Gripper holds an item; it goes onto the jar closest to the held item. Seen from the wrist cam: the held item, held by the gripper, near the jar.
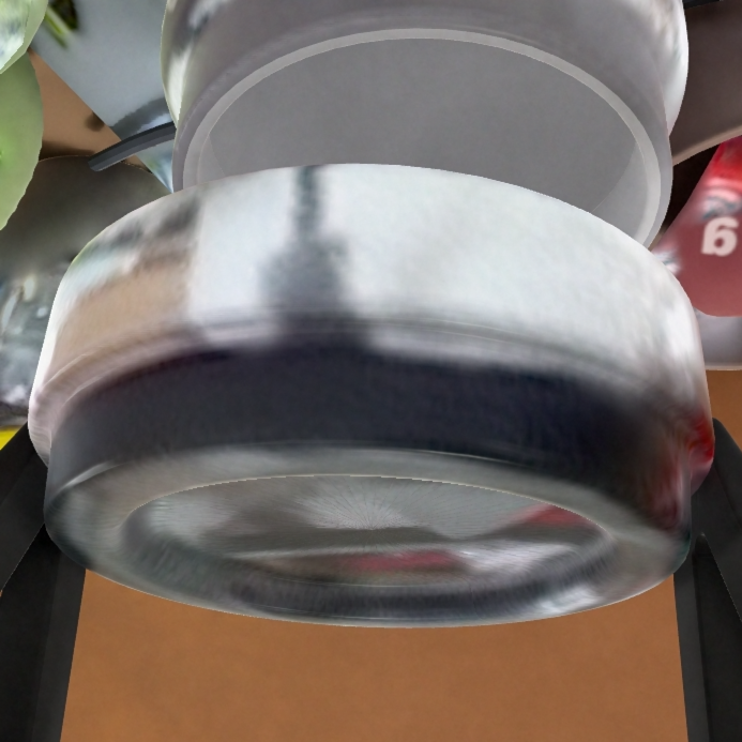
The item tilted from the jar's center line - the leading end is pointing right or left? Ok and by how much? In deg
0 deg
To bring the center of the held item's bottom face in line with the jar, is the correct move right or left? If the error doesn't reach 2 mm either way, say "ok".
right
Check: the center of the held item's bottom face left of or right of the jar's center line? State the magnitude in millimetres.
5.6 mm left
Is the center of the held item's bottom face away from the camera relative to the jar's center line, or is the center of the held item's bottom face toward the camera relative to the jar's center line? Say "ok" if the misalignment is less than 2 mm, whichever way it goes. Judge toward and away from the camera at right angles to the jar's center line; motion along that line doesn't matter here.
toward
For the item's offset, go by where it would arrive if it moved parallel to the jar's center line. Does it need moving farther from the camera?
Yes.
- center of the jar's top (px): [420, 221]
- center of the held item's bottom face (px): [379, 371]
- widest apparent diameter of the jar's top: 499 px
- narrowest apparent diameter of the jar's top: 328 px
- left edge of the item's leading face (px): [74, 360]
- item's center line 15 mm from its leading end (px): [374, 471]
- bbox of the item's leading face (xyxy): [57, 158, 698, 480]
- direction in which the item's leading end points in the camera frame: [0.03, -0.90, 0.43]
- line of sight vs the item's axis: 62 deg
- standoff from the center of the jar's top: 33.3 mm
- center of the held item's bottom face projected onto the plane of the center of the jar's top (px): [386, 183]
